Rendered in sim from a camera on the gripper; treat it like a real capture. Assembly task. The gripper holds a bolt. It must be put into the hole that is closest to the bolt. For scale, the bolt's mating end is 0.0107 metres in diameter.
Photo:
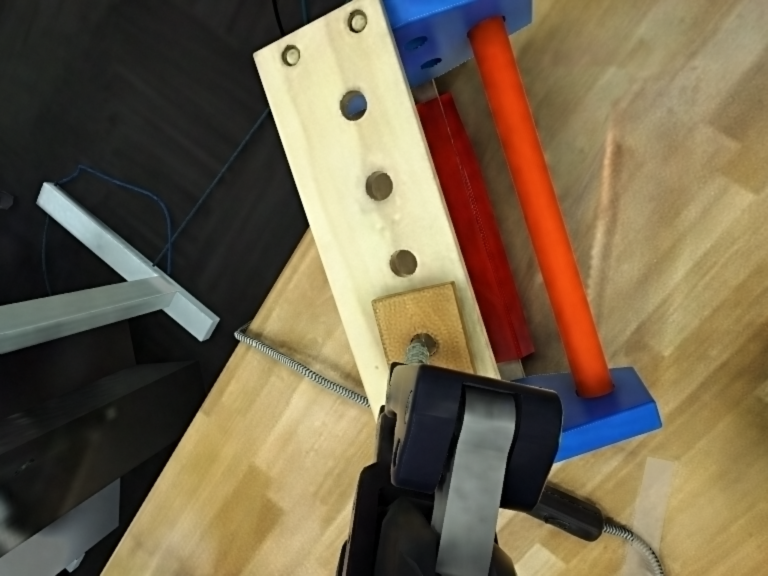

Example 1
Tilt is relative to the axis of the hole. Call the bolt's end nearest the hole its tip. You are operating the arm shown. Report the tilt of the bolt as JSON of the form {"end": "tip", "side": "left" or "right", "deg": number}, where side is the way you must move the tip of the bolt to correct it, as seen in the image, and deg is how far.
{"end": "tip", "side": "right", "deg": 9}

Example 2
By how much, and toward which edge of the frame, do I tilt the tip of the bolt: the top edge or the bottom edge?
13° toward the bottom edge

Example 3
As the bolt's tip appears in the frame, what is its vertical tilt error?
Tip tilted up

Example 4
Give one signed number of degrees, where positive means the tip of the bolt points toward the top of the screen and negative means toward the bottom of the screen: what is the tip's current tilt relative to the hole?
13

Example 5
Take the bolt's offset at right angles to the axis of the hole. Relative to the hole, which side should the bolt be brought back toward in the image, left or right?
Right
